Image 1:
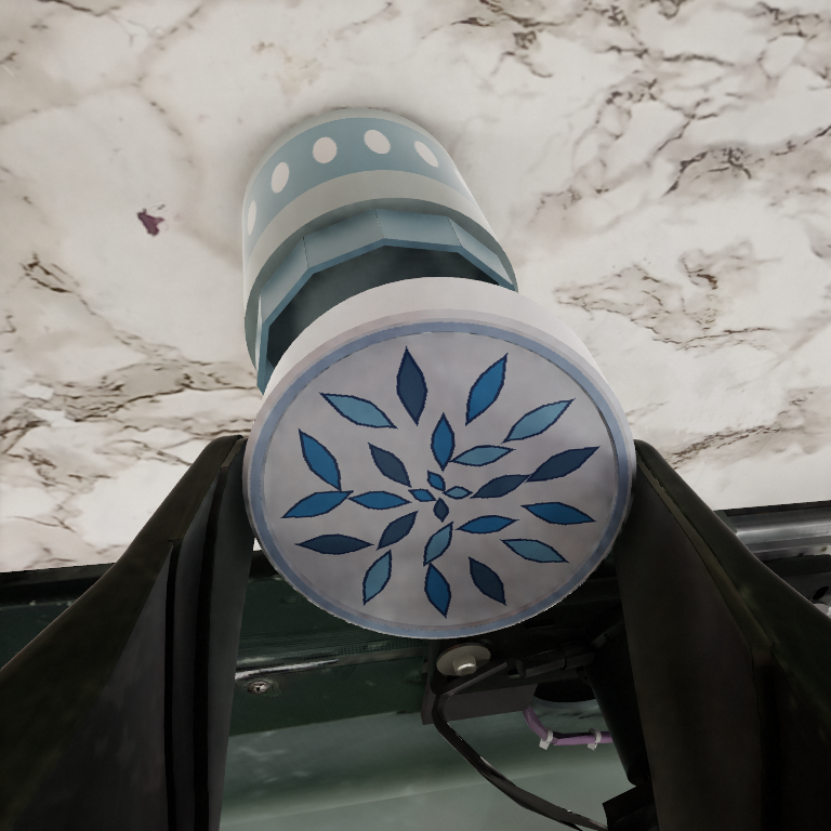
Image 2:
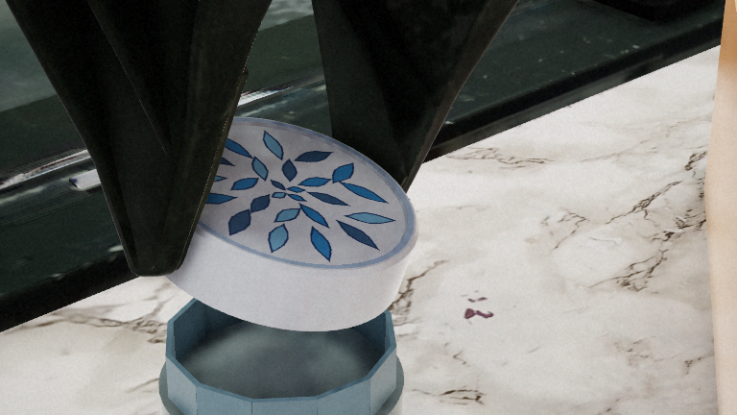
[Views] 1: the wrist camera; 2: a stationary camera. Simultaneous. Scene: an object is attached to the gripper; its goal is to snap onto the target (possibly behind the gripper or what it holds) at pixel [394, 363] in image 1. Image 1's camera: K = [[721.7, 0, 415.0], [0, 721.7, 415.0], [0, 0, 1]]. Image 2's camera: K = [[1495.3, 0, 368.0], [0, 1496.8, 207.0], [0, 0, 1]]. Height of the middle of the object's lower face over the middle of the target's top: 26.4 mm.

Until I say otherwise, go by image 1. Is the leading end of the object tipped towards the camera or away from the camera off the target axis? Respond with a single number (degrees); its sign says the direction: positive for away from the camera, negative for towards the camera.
15
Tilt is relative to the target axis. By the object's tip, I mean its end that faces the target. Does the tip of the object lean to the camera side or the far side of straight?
It leans to the far side, by 15°.
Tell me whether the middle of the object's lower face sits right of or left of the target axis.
Right
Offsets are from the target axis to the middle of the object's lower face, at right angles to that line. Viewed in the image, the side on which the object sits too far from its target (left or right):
Right
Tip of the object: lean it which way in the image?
Left
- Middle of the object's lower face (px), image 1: (435, 447)
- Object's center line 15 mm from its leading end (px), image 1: (439, 495)
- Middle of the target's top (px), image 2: (281, 333)
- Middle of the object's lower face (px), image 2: (270, 244)
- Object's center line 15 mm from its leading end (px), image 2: (286, 192)
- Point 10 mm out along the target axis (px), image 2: (280, 298)
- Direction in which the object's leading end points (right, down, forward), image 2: [-0.29, 0.82, 0.50]
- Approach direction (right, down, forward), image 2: [-0.01, 0.88, 0.48]
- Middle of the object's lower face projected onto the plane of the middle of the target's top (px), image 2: (272, 338)
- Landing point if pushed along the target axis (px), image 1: (409, 360)
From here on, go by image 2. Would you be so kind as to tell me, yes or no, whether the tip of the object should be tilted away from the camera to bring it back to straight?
No
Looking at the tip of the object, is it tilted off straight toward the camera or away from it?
Away
